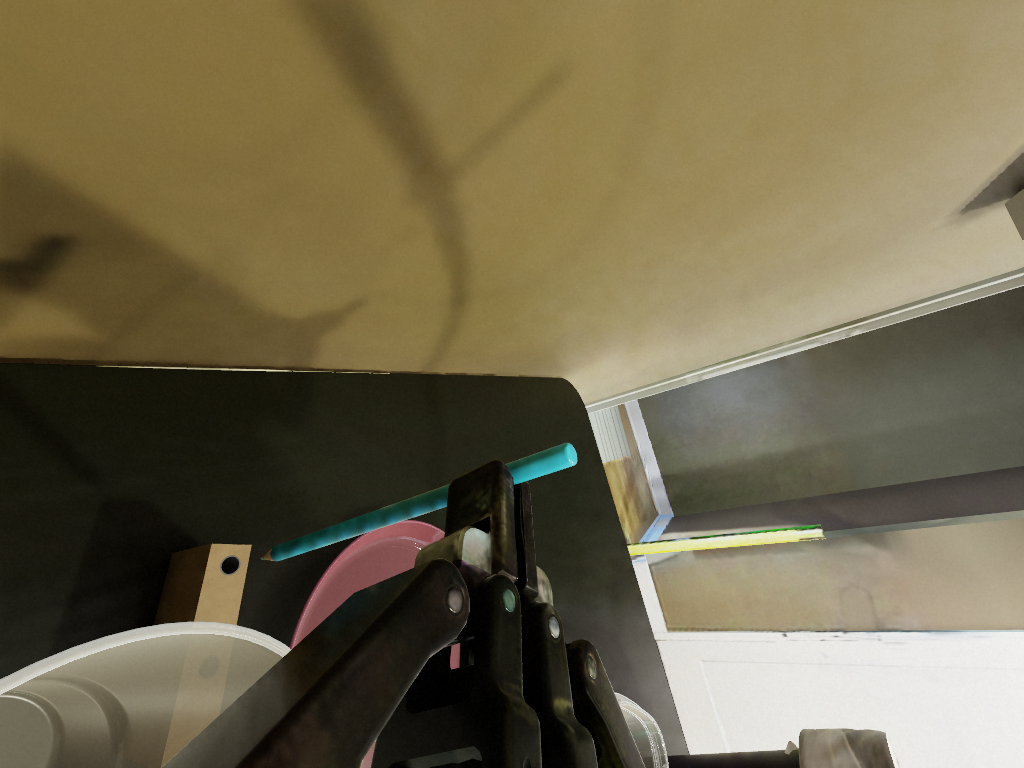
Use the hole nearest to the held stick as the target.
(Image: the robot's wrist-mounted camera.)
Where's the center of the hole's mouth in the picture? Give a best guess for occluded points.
[230, 565]
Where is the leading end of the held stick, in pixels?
[261, 558]
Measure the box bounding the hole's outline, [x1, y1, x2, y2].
[221, 556, 239, 573]
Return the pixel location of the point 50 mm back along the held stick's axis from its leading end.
[322, 537]
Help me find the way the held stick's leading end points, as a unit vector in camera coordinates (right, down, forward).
[-0.81, 0.37, 0.46]
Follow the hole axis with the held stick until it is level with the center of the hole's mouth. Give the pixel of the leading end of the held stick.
[241, 562]
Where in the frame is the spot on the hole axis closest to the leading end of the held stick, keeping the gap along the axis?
[250, 561]
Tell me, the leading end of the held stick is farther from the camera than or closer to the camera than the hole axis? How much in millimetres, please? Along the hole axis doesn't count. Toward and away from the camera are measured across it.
farther, 5.3 mm
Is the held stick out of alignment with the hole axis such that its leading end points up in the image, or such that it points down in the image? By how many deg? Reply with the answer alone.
down, 4 degrees
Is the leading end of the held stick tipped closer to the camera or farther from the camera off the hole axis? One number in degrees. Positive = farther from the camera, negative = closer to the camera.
-1
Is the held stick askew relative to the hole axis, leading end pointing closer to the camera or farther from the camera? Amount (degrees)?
closer, 1 degree
